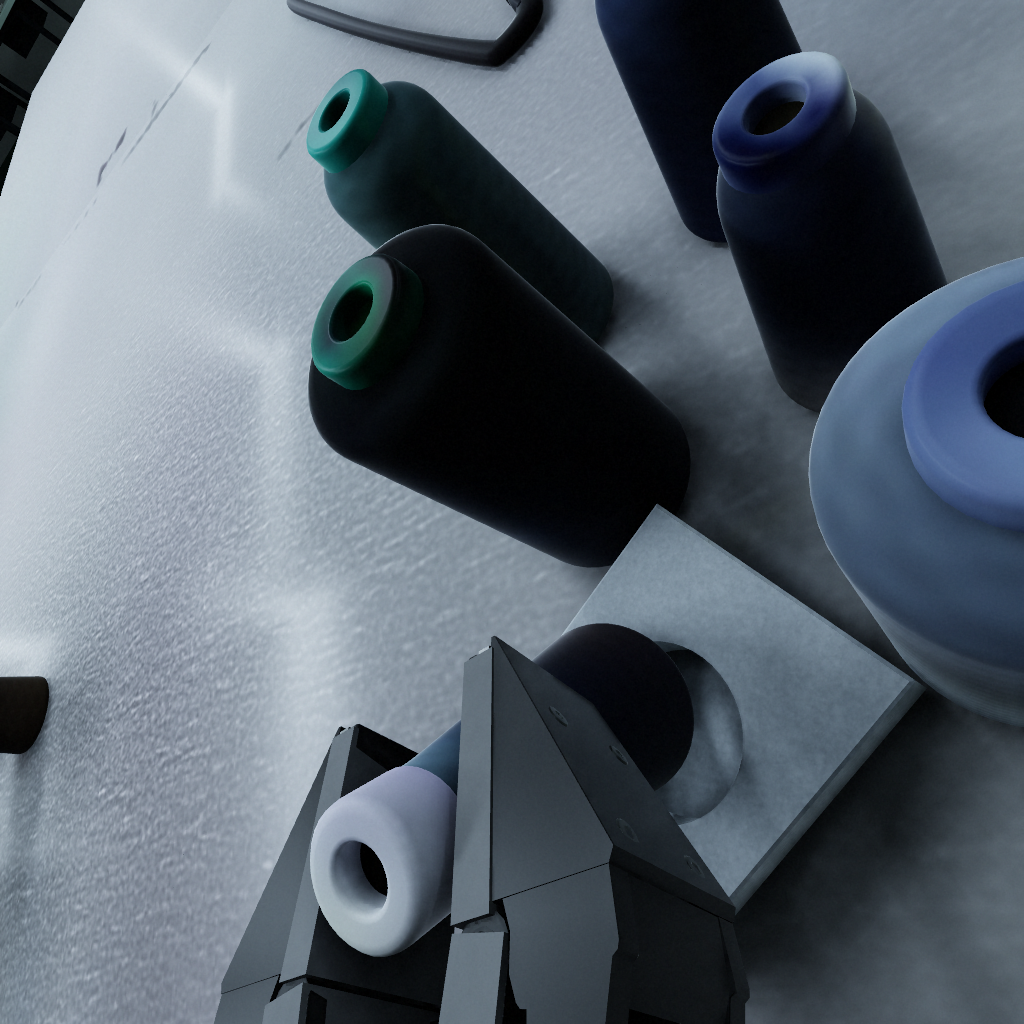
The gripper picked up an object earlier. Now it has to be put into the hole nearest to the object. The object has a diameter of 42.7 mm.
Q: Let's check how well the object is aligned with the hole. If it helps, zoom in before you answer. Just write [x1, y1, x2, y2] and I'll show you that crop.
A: [160, 424, 760, 1024]
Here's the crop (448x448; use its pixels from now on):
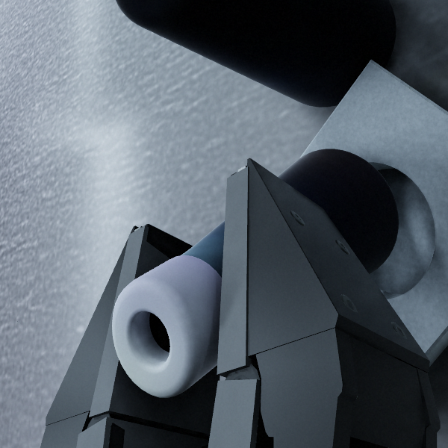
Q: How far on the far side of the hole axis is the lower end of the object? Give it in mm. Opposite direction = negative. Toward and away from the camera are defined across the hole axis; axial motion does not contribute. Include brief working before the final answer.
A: Leading end at (337, 210), hole at (369, 227)
Gap along the axis ≈ 7.1 mm
Pushed straight in, it lands at (346, 211)
Its miss has a component of 22.9 px farther from the camera
Scale that way ≈ 2.66 px/mm
Offset = 22.9 / 2.66 = 8.6 mm
Answer: 8.6
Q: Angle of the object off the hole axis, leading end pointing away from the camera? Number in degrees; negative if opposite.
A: 7
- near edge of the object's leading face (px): (399, 212)
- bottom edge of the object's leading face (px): (342, 274)
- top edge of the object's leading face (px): (331, 148)
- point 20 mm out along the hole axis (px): (341, 226)
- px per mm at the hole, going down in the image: 3.1
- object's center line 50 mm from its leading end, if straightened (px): (246, 202)
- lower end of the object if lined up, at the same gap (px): (360, 227)
